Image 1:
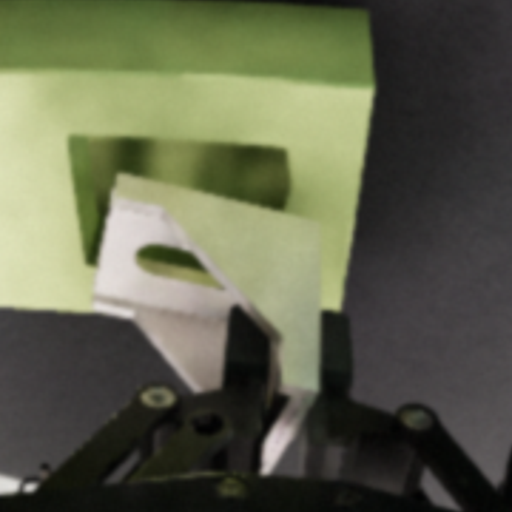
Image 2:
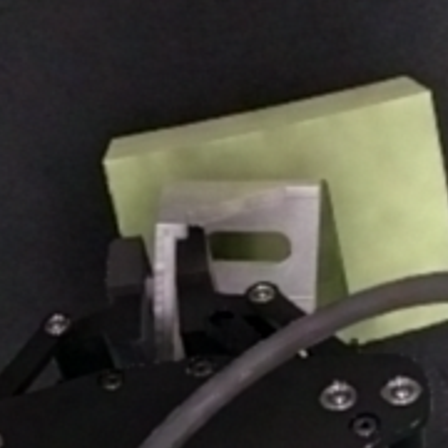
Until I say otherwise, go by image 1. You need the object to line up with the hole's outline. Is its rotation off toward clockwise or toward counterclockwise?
It's off toward clockwise.
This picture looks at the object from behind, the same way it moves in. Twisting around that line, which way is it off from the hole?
Clockwise.
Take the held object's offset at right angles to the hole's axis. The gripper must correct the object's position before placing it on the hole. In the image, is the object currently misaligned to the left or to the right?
To the right
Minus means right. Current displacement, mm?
-5.3 mm
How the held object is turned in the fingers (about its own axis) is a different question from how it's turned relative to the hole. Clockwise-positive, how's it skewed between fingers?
+12°
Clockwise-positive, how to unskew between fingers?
-12°
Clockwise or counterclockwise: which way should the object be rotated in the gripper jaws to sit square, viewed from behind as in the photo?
Counterclockwise
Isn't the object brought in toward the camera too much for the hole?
No
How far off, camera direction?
6.9 mm too far from the camera.
